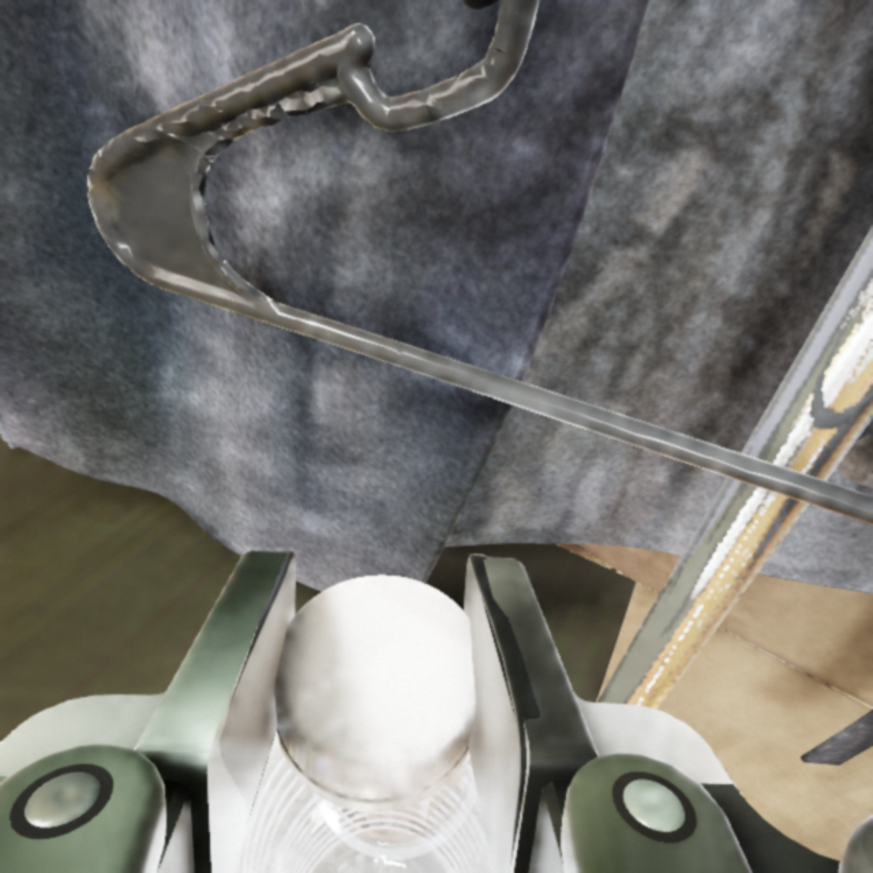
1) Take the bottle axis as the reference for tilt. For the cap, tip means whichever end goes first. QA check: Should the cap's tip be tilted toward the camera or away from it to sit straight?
The tip should be tilted 5° away from the camera.
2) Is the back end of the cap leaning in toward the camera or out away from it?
away
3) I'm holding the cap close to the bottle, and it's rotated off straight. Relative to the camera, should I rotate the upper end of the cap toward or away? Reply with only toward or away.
toward
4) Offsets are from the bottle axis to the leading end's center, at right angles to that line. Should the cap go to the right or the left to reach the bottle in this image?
The right
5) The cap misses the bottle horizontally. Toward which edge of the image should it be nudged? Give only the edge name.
right
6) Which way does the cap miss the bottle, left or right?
left
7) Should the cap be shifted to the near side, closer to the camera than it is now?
No
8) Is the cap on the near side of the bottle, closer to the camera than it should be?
Yes
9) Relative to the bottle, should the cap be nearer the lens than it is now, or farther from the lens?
Farther
